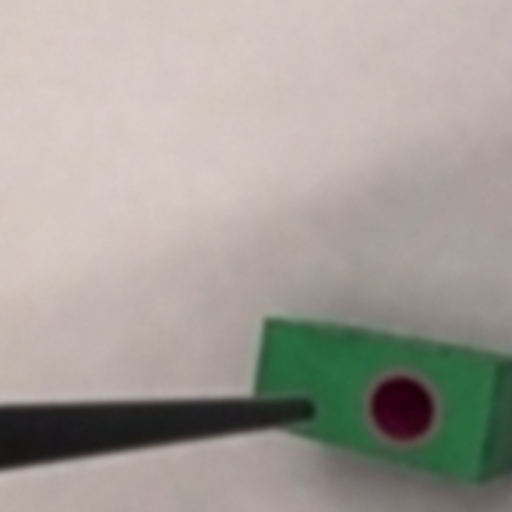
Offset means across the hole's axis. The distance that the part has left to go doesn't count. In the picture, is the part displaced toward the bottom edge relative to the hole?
No
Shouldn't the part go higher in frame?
No
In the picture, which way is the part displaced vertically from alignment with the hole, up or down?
Up
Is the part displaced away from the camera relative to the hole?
Yes
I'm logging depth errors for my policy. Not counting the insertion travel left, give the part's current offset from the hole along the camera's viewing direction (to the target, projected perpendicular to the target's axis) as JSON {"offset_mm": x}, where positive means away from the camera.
{"offset_mm": 8.5}
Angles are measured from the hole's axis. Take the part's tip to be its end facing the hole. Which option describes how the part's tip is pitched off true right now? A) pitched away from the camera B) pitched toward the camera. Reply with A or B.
B
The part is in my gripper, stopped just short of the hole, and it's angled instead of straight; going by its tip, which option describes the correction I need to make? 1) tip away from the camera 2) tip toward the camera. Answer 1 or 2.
1
